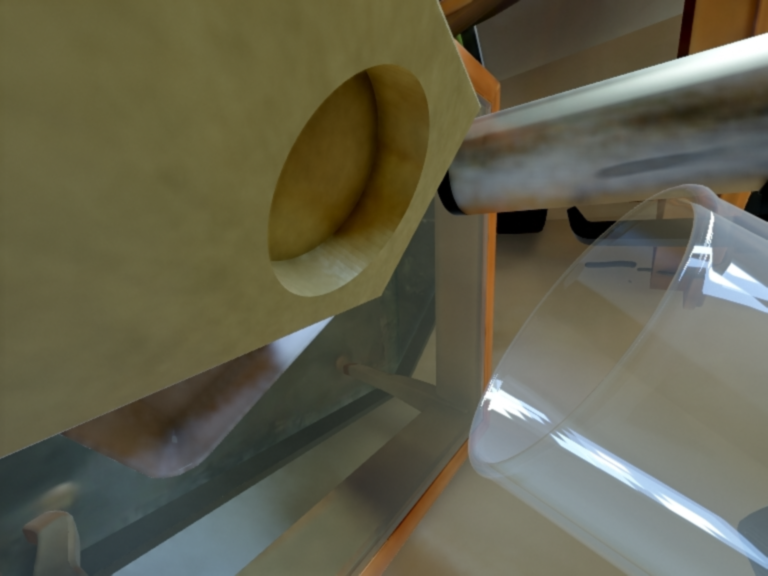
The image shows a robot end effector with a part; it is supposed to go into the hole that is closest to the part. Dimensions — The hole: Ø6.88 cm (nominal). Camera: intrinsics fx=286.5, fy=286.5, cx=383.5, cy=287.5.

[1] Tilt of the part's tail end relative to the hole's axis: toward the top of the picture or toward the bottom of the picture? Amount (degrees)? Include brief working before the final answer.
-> Leading end at (551, 328)
30 mm back along its center line: (699, 418)
If it were straight, that would be at (699, 421)
The difference has a component of 1.9 px toward the top of the picture
At about 5.39 px/mm, that's 1.9 / 5.39 = 0.4 mm
Its tail end leans asin(0.4 / 30) = 1° that way, so its leading end points toward the bottom of the picture
=> Up, 1°
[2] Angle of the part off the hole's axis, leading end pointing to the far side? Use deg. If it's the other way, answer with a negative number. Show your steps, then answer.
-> If it were straight, the part would be seen about 102° from end-on
It's seen about 103° from end-on
Its tail end leans 103 - 102 = 1° to the far side, so its leading end points to the near side
=> -1
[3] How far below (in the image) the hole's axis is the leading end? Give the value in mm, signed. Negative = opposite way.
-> 2.4
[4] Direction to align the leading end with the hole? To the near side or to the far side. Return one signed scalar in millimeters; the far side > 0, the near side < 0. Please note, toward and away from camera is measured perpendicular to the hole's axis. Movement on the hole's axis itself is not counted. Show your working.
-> Leading end at (551, 328), hole at (363, 202)
Gap along the axis ≈ 60.2 mm
Pushed straight in, it lands at (350, 203)
Its miss has a component of 11.5 px to the near side
Scale that way ≈ 1.76 px/mm
Offset = 11.5 / 1.76 = 6.5 mm
=> 6.5
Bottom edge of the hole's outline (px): (311, 296)
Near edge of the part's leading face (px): (613, 373)
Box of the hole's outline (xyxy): [268, 64, 429, 296]
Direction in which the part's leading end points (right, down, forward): [-0.79, -0.54, 0.28]
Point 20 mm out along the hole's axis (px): (417, 235)
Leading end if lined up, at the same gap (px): (552, 317)
